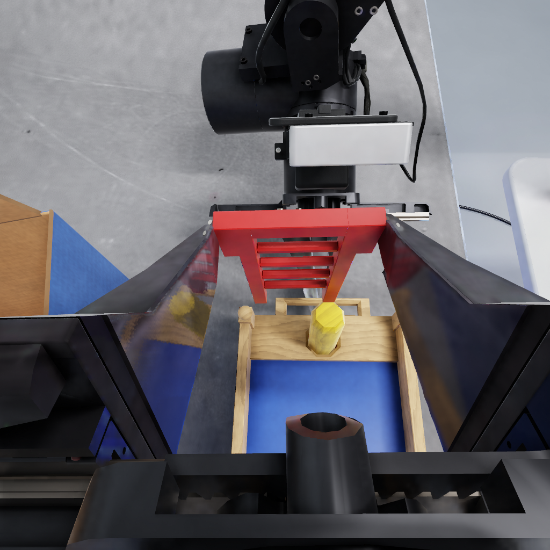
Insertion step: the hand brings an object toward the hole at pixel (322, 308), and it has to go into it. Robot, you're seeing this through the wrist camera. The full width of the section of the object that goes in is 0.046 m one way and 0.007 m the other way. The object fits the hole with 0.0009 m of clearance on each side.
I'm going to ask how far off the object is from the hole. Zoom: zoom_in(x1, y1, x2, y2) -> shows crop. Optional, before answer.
zoom_in(210, 180, 420, 390)
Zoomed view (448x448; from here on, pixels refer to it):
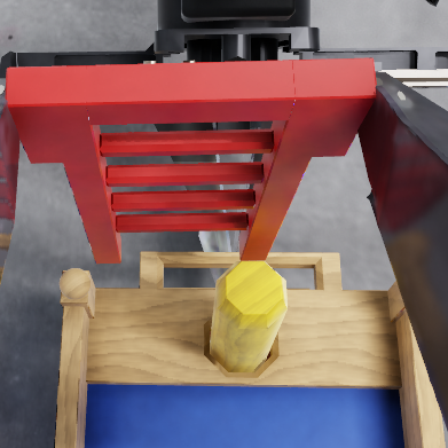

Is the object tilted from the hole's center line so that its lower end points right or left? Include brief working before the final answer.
Lower end at (179, 254)
50 mm back along its center line: (183, 192)
If it were straight, that would be at (177, 179)
The difference has a component of 7.2 px right
At about 4.58 px/mm, that's 7.2 / 4.58 = 1.6 mm
Its top leans asin(1.6 / 50) = 2° that way, so its lower end points left
Answer: left

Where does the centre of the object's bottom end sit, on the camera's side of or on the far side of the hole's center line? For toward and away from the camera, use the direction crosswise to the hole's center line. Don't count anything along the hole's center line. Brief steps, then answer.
Lower end at (179, 254), hole at (239, 273)
Gap along the axis ≈ 27.4 mm
Pushed straight in, it lands at (180, 283)
Its miss has a component of 15.7 px towards the camera
Scale that way ≈ 3.09 px/mm
Offset = 15.7 / 3.09 = 5.1 mm
Answer: camera's side

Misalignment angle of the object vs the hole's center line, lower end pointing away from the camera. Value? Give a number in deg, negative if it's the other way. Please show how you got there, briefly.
Lower end at (179, 254)
50 mm back along its center line: (183, 192)
If it were straight, that would be at (177, 179)
The difference has a component of 12.9 px towards the camera
At about 4.19 px/mm, that's 12.9 / 4.19 = 3.1 mm
Its top leans asin(3.1 / 50) = 4° that way, so its lower end points away from the camera
Answer: 4

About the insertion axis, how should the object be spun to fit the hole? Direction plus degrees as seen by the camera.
CW 2°

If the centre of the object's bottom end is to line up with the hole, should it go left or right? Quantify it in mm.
17.7 mm right

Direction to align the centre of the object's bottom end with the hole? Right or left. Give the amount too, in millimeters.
17.7 mm right
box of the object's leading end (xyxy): [101, 244, 259, 264]
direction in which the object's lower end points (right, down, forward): [0.03, 0.33, 0.94]
